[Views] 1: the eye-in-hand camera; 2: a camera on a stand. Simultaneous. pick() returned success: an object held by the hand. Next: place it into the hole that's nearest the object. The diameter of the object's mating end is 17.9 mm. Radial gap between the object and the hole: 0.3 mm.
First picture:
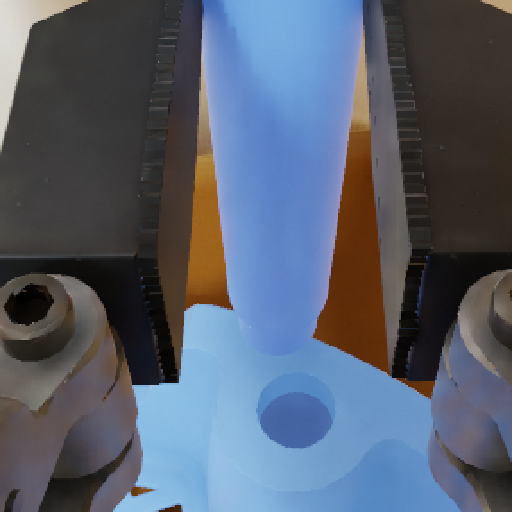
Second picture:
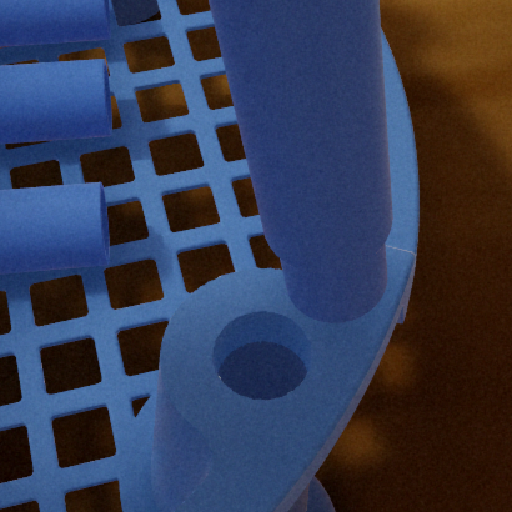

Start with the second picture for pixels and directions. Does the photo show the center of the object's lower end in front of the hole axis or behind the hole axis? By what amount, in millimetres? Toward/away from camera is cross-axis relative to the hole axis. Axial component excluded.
Behind, 4.0 mm
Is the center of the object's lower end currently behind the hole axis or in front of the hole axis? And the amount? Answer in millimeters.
Behind, 4.0 mm
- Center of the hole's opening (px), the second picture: (262, 354)
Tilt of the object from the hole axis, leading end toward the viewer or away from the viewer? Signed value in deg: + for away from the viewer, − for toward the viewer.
+1
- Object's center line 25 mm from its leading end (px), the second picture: (324, 200)
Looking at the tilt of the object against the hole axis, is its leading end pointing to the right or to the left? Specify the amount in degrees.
Right, 7°
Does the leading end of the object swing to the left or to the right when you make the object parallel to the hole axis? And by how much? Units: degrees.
Left, 7°
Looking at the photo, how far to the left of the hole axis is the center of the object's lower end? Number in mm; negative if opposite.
-12.8
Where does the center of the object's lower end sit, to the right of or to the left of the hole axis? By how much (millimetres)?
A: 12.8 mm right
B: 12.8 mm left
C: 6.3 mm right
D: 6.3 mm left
A
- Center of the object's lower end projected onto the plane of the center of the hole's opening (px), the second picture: (330, 339)
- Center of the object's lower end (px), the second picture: (336, 281)
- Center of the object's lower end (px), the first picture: (278, 319)
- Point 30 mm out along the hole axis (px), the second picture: (263, 270)
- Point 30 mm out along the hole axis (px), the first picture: (295, 354)
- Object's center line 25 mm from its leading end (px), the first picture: (278, 278)
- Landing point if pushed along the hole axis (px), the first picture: (279, 359)
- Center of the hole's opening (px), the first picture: (296, 409)
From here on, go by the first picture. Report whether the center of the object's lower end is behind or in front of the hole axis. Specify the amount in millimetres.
Behind, 12.9 mm
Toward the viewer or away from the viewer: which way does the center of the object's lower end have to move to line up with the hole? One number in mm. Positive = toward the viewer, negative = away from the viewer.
+12.9
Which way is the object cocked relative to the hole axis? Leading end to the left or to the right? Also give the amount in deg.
Left, 1°
